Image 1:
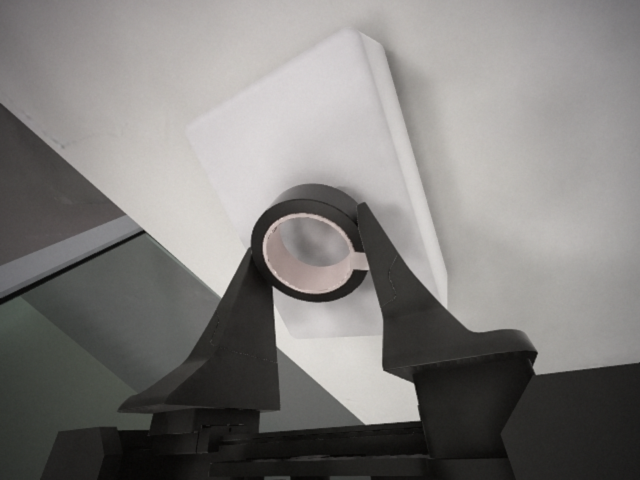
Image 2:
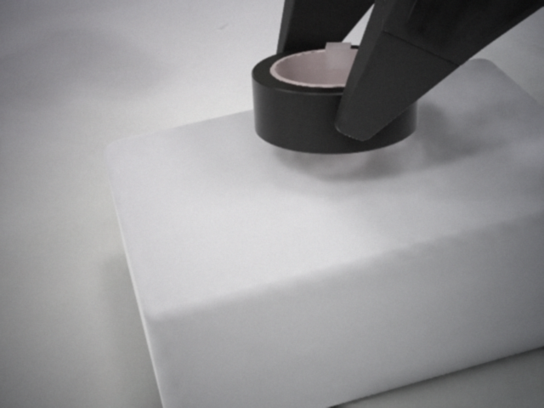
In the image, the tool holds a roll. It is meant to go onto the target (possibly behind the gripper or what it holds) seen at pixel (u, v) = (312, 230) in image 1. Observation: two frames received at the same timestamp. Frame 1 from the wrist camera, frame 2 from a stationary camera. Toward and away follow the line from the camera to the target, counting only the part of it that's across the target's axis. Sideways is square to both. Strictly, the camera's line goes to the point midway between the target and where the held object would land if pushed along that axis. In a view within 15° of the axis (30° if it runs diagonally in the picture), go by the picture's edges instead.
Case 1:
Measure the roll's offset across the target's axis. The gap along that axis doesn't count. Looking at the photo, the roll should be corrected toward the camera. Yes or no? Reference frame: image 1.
No

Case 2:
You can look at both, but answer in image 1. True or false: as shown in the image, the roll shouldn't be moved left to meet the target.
False

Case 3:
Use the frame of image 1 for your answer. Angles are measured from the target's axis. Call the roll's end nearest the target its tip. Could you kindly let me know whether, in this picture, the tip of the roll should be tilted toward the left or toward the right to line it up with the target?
The tip should be tilted toward the right.

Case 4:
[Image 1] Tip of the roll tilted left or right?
Left

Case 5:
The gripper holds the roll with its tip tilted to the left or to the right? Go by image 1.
The tip is tilted to the left.
